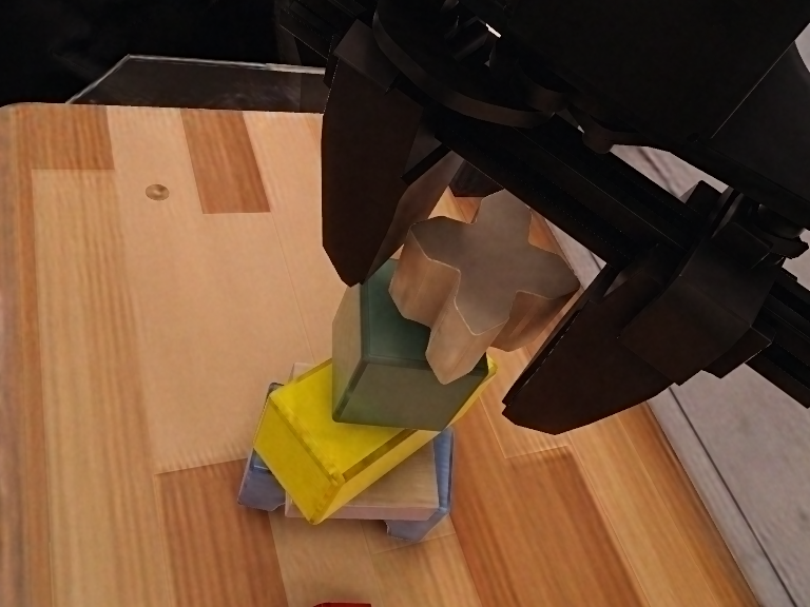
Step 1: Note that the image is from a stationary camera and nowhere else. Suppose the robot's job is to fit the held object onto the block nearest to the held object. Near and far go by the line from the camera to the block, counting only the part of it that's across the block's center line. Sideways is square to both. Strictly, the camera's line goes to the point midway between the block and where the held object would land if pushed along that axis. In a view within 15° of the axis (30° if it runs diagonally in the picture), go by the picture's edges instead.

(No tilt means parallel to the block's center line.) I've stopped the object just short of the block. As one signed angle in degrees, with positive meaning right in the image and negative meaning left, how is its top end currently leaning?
-2°

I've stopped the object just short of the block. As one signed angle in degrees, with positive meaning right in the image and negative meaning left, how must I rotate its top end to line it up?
2°

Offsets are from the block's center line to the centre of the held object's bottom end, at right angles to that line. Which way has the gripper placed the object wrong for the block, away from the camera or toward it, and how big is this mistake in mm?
Toward the camera, 1.1 mm.

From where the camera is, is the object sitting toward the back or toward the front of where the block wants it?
front

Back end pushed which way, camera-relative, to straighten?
Away from the camera.

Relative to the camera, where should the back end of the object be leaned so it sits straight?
Away from the camera

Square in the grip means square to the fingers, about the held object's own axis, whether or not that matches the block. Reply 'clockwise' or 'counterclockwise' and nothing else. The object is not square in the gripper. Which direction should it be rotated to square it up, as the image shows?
counterclockwise

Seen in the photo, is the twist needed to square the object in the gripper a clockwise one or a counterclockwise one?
It's a counterclockwise twist.

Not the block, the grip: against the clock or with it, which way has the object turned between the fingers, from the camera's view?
with

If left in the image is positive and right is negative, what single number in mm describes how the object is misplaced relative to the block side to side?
-7.5 mm

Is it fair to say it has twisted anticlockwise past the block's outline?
Yes

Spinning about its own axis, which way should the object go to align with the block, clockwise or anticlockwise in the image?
It should go clockwise.

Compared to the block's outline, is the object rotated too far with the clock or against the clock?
against
